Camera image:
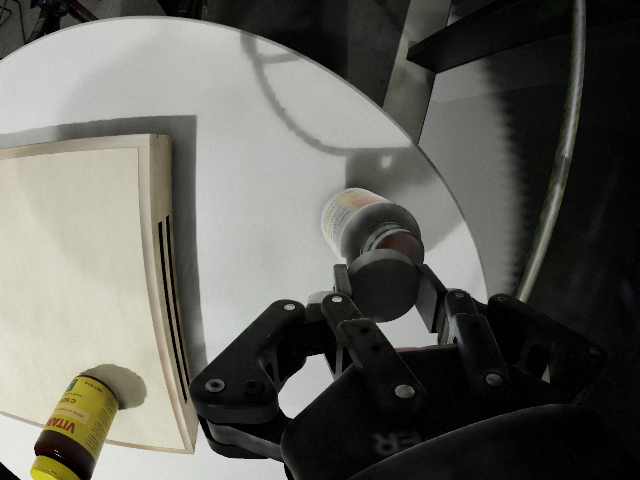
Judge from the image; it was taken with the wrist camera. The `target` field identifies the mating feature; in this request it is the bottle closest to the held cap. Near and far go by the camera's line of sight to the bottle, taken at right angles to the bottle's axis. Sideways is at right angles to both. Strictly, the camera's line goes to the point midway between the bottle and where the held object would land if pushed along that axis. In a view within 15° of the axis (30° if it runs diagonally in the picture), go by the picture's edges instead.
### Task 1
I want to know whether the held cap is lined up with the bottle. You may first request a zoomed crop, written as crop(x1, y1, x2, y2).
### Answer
crop(290, 200, 460, 370)
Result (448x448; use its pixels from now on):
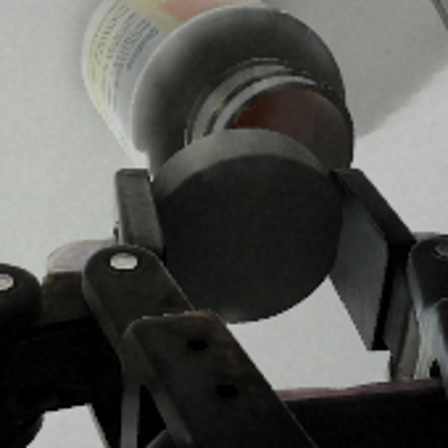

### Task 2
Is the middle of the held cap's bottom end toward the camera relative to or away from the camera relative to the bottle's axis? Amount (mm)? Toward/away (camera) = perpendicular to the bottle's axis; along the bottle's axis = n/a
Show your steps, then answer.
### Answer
Leading end at (237, 216), bottle at (286, 158)
Gap along the axis ≈ 11.7 mm
Pushed straight on, it lands at (219, 194)
Its miss has a component of 21.6 px toward the camera
Scale that way ≈ 3.89 px/mm
Offset = 21.6 / 3.89 = 5.6 mm
Final answer: 5.6 mm toward
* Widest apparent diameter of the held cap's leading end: 195 px
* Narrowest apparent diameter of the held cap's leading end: 162 px
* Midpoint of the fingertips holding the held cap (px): (235, 213)
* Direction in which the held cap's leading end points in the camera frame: [-0.02, -0.41, 0.91]
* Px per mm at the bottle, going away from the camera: 3.8
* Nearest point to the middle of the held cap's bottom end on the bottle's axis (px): (308, 177)
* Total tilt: 11°
